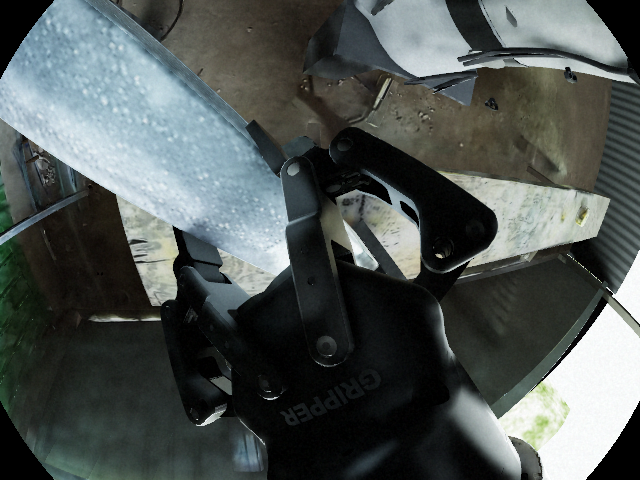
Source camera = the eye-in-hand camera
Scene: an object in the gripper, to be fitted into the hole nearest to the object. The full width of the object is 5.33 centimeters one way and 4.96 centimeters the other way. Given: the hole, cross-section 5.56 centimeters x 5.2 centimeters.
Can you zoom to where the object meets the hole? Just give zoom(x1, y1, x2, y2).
zoom(130, 60, 420, 350)
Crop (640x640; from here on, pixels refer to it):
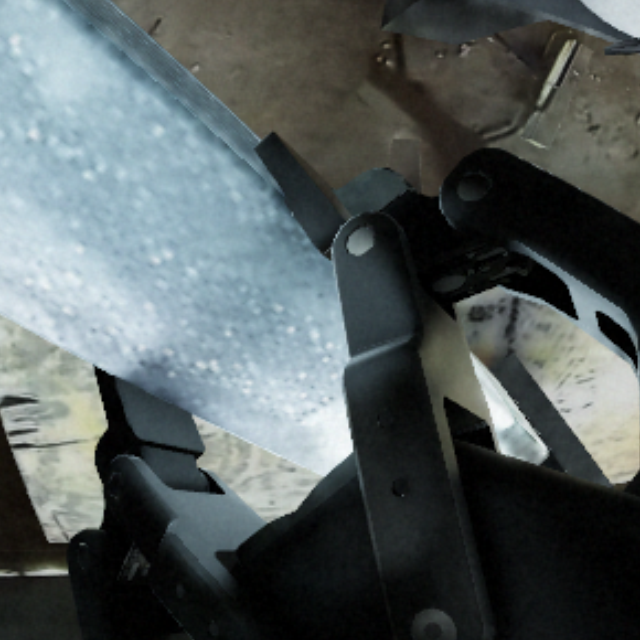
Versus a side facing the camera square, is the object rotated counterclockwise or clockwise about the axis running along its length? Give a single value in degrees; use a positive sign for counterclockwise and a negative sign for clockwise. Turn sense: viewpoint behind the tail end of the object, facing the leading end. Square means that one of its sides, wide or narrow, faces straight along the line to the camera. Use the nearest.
-19
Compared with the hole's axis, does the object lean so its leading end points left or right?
right
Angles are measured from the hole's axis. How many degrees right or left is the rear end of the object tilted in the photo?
6° left.
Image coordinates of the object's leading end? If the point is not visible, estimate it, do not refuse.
x=471, y=449
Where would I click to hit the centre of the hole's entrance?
x=491, y=468
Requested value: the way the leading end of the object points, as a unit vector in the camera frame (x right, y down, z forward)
[0.50, 0.39, 0.77]
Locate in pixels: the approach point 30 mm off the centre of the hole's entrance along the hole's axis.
x=470, y=448
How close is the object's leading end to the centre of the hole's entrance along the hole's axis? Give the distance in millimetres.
Can't tell exactly from this far: about 15 to 42 mm. A closer look would help.
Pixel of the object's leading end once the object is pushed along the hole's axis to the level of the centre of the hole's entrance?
x=489, y=467
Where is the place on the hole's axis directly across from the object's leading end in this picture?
x=473, y=450
